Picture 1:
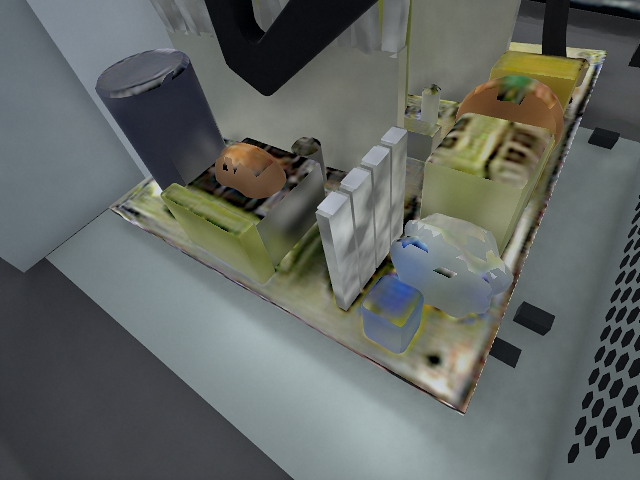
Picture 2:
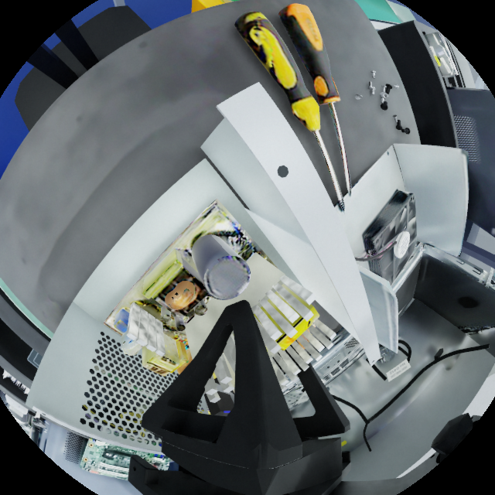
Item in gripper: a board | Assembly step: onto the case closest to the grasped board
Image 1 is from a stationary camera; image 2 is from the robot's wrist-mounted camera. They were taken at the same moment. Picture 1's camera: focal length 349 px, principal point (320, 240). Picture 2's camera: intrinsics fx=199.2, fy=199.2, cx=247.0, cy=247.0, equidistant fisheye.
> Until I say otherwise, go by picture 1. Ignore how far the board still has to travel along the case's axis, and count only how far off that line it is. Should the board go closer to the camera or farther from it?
Closer
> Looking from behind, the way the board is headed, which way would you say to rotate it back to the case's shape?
Clockwise.
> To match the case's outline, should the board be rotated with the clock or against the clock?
with
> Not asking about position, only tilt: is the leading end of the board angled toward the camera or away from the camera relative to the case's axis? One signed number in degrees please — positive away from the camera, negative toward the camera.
-3.0
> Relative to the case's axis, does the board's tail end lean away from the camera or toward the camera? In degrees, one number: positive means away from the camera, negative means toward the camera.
3.0
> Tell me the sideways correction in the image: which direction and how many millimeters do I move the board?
Left, 6.2 mm
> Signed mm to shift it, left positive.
6.2 mm
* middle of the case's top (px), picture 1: (352, 198)
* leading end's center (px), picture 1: (373, 129)
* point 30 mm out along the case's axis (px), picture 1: (351, 118)
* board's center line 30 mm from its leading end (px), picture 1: (369, 32)
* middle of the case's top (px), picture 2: (196, 303)
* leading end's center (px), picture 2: (225, 322)
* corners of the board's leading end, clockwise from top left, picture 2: (216, 198), (313, 310), (233, 383), (103, 322)
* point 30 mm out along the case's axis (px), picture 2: (203, 332)
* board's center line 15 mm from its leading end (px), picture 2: (232, 334)
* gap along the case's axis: 9.9 mm
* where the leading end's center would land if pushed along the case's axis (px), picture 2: (222, 313)
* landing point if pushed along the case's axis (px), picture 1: (372, 152)
